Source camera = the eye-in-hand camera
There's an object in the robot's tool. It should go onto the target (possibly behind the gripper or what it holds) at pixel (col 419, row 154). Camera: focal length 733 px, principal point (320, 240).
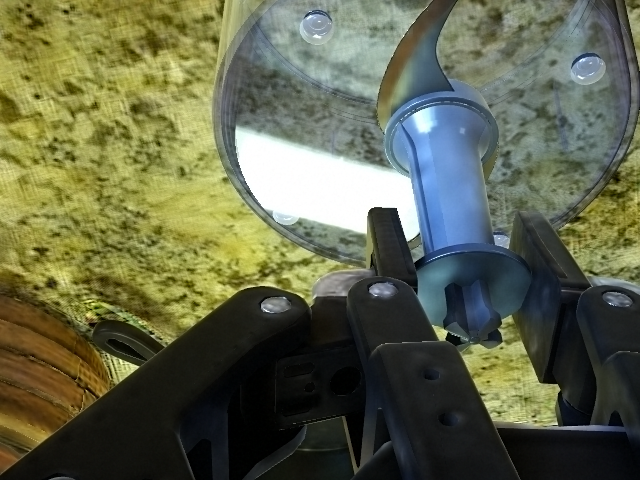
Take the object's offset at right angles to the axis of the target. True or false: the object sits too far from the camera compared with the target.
False

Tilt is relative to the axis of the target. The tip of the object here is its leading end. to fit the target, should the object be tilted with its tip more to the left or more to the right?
right

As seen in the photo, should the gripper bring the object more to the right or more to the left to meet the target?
It should bring it more to the left.

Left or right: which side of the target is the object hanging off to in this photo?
right
